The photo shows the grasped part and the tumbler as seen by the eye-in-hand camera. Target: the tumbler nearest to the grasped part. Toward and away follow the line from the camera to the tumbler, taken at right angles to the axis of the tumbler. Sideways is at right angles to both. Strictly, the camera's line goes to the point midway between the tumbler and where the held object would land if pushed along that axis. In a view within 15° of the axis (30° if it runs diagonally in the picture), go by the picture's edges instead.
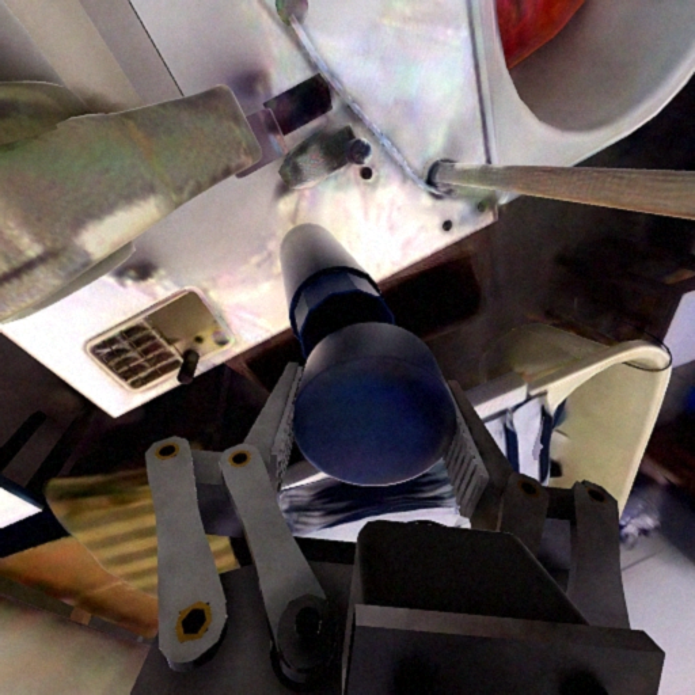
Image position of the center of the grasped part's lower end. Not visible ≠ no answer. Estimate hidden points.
[370, 383]
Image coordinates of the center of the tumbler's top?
[348, 336]
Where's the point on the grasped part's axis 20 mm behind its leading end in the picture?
[372, 409]
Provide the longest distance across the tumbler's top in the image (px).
98 px
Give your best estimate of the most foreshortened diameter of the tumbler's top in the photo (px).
83 px
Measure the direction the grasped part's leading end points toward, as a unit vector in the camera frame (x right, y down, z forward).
[0.03, -0.46, 0.89]
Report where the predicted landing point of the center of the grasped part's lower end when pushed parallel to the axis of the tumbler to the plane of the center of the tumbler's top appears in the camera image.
[350, 340]
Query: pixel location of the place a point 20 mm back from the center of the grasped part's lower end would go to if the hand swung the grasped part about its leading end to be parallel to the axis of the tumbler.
[383, 411]
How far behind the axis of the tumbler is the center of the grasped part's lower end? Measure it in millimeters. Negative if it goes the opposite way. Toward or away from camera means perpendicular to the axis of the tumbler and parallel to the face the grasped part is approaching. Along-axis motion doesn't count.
3
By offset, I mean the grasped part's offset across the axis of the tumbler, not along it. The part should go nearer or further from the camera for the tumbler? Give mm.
Nearer, 3 mm.
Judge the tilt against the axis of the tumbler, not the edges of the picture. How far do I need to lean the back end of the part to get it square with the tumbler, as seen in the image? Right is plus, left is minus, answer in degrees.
12°
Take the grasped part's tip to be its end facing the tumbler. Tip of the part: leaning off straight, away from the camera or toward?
Away
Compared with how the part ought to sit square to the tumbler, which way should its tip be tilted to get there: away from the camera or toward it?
Toward it
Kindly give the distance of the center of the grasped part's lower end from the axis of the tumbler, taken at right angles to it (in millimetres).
4 mm
